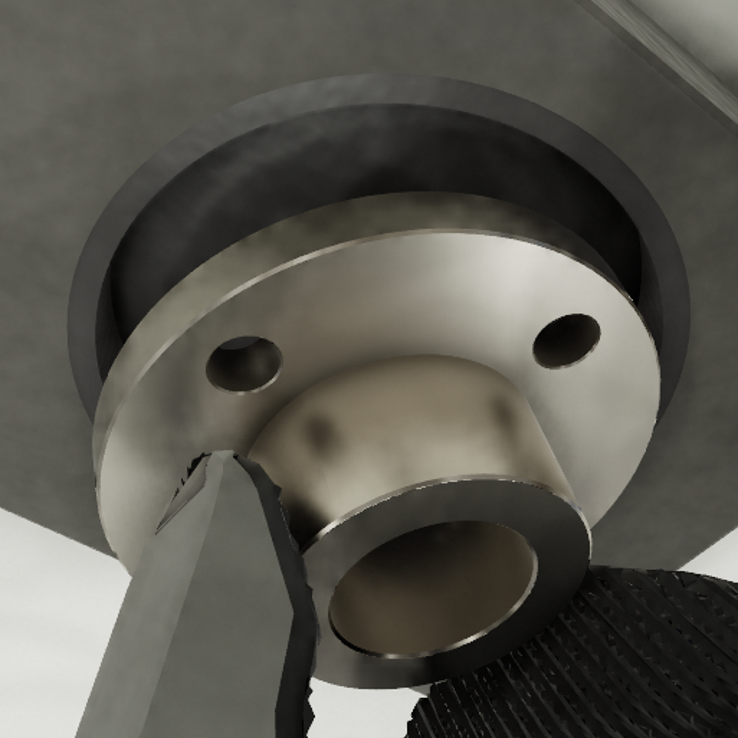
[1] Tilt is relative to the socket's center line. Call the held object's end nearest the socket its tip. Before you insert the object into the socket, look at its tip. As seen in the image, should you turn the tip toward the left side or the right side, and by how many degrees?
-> The right side, 11.8 degrees
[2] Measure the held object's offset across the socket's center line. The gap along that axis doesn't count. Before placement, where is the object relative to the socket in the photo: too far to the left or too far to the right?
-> It's too far to the left.
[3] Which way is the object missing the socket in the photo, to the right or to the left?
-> It's missing it to the left.
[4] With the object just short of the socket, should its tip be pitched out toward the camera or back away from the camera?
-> Back away from the camera
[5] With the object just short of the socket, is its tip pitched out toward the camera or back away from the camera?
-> Out toward the camera
